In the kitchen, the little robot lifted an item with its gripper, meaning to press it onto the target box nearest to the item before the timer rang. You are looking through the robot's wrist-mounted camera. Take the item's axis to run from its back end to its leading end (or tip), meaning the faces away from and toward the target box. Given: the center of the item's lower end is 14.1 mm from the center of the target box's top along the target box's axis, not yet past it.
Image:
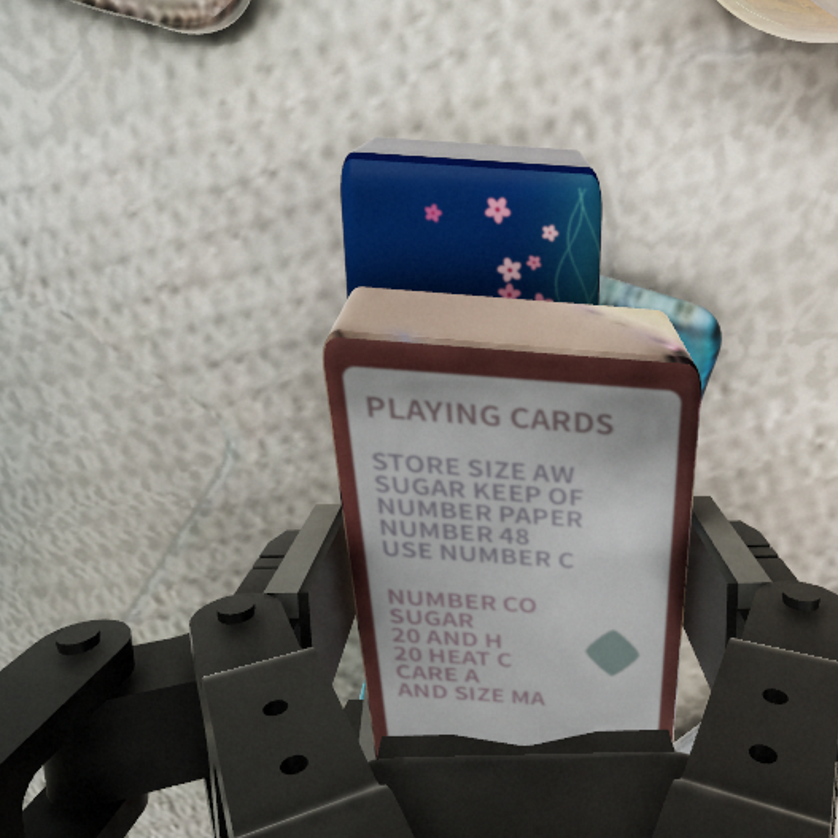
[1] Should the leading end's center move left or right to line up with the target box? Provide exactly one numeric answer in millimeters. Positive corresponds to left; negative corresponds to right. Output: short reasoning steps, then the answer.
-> Leading end at (513, 556), target box at (475, 536)
Gap along the axis ≈ 14.1 mm
Pushed straight on, it lands at (513, 519)
Its miss has a component of 37.2 px right
Scale that way ≈ 4.35 px/mm
Offset = 37.2 / 4.35 = 8.6 mm
Final answer: 8.6
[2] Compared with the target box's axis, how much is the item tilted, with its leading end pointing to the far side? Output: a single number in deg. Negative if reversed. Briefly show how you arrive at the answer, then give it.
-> If it were straight, the item would be seen about 36° from end-on
It's seen about 38° from end-on
Its back end leans 38 - 36 = 2° to the far side, so its leading end points to the near side
Final answer: -2
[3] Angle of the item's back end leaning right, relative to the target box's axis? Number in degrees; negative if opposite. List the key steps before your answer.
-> Leading end at (513, 556)
20 mm back along its center line: (514, 625)
If it were straight, that would be at (512, 621)
The difference has a component of 2.6 px right
At about 5.33 px/mm, that's 2.6 / 5.33 = 0.5 mm
Its back end leans asin(0.5 / 20) = 1° that way, so its leading end points left
Final answer: 1
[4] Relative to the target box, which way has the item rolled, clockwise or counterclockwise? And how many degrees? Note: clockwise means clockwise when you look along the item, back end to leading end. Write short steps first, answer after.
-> Across its leading end, its midline runs from (368, 558) to (657, 555)
Matched to the target box, that would run from (368, 556) to (657, 556)
So it's rolled about 1° counterclockwise
Final answer: Counterclockwise, 1°
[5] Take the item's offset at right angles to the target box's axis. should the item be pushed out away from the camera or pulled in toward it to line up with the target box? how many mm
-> pushed out away from the camera, 5.0 mm
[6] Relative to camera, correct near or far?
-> Far
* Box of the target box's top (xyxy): [339, 162, 598, 807]
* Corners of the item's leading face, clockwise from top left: (345, 290), (679, 287), (640, 762), (385, 765)
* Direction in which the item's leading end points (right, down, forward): [-0.01, -0.37, 0.93]
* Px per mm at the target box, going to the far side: 3.7
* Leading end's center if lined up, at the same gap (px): (471, 574)
